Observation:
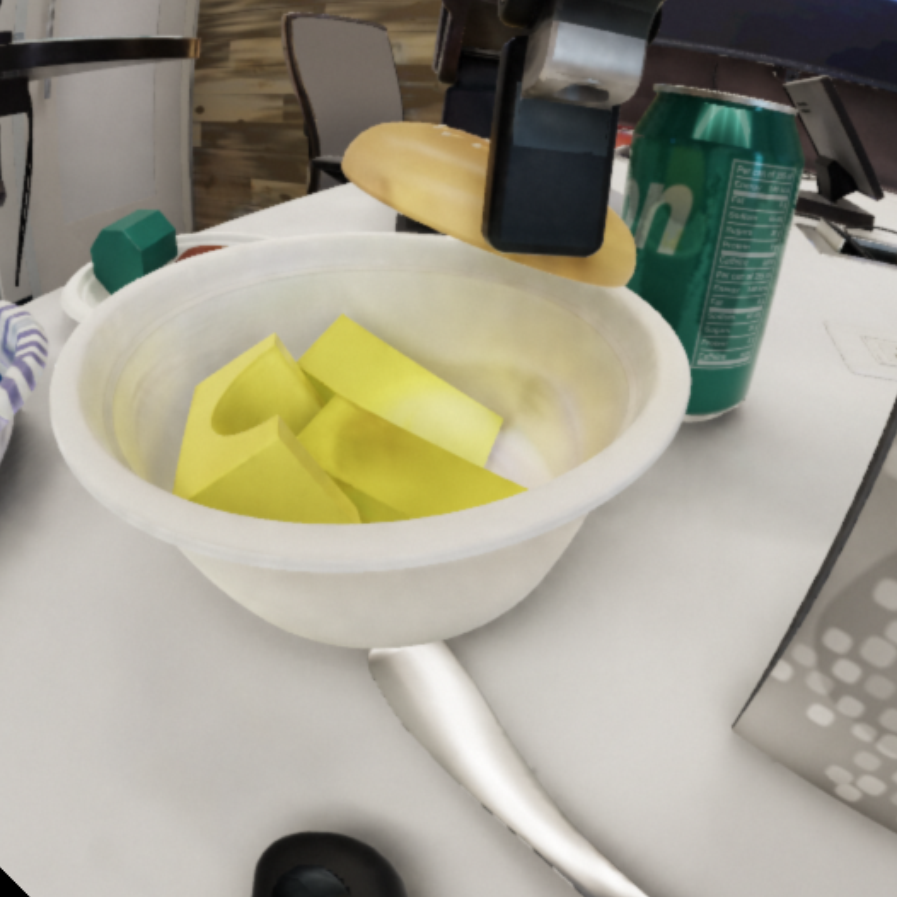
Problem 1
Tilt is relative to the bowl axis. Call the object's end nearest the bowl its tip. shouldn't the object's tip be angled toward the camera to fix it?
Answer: no

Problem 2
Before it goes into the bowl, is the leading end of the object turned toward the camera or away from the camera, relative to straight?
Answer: toward

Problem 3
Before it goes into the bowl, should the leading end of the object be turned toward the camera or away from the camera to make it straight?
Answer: away

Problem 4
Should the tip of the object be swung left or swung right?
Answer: It should be swung right.

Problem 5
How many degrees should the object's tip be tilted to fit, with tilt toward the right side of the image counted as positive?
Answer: 19°

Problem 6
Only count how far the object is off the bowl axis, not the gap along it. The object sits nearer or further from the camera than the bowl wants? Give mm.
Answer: Further, 7.3 mm.

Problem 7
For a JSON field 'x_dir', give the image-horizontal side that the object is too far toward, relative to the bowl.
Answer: right

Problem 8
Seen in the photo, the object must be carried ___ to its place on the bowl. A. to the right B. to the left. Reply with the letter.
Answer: B
